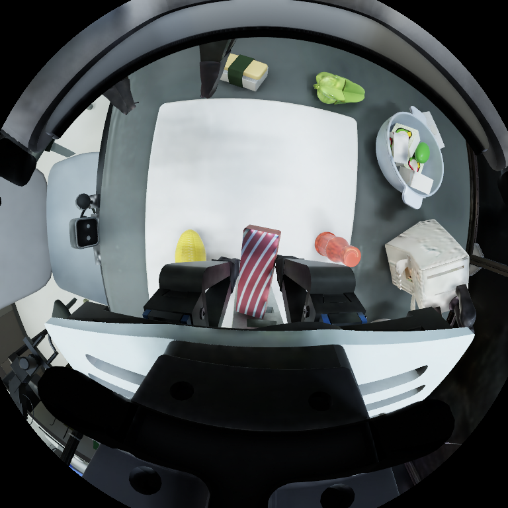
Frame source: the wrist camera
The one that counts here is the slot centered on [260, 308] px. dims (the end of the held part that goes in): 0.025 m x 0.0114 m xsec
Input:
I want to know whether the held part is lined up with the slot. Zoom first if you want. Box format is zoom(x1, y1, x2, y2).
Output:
zoom(160, 200, 320, 360)
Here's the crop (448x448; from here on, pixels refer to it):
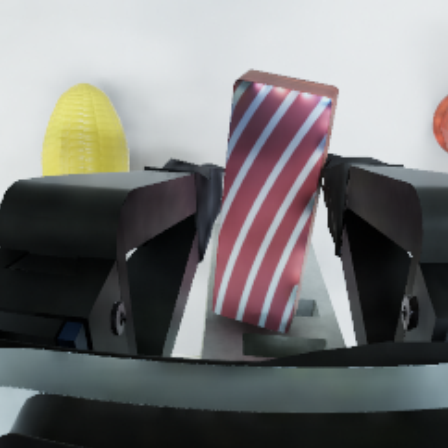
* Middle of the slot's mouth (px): (280, 305)
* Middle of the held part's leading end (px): (254, 313)
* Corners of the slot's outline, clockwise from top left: (241, 293), (315, 299), (320, 317), (242, 311)
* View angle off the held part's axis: 48°
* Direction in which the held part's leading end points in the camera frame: [-0.12, 0.90, 0.42]
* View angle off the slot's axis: 62°
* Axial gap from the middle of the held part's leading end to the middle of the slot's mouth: 2 mm
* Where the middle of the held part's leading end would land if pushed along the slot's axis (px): (253, 319)
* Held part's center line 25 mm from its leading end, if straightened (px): (264, 241)
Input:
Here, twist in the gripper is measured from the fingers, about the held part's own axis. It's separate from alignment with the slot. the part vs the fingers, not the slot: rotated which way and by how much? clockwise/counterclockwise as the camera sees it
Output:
clockwise, 14°
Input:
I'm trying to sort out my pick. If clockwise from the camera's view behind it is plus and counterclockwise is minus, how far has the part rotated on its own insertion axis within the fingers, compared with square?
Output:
14°
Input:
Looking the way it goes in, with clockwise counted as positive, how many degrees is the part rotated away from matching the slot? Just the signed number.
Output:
+17
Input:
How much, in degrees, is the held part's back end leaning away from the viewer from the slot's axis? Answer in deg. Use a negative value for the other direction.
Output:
-12
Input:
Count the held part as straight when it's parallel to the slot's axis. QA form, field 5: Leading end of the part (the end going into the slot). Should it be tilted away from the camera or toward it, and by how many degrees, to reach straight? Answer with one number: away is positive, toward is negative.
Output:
-12°
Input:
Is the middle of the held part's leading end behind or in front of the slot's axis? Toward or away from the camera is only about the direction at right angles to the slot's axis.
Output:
In front
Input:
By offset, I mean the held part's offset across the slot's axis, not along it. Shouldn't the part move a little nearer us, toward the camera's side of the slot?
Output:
No
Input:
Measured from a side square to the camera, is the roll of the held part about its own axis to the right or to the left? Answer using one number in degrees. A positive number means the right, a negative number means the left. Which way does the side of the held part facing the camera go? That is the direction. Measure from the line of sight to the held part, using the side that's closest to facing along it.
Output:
-11
